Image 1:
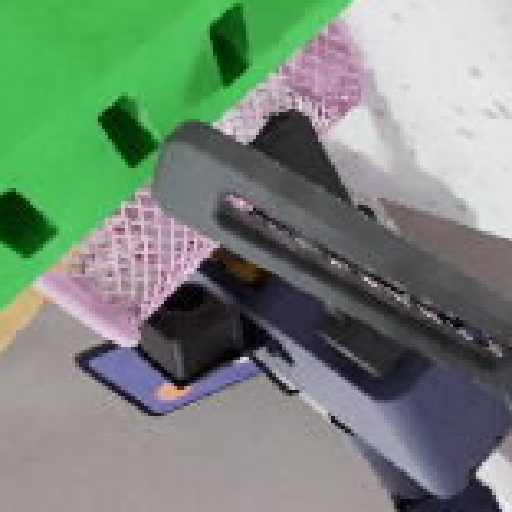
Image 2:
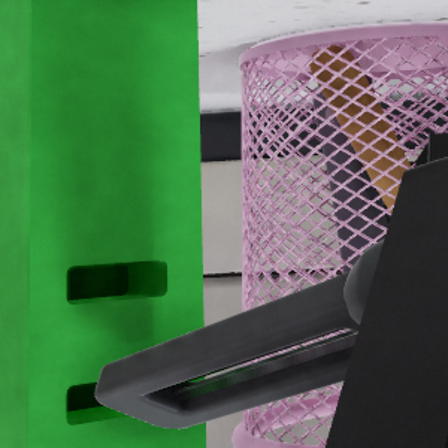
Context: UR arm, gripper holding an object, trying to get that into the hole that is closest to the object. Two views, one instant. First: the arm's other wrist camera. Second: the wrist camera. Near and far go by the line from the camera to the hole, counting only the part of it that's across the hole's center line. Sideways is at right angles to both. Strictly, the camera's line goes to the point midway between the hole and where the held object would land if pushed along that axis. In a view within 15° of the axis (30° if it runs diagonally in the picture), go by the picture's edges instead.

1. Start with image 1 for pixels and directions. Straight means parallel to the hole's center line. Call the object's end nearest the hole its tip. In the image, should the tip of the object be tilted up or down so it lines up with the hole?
up

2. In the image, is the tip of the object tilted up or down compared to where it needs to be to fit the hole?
down

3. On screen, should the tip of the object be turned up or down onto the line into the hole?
up

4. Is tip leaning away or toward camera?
toward
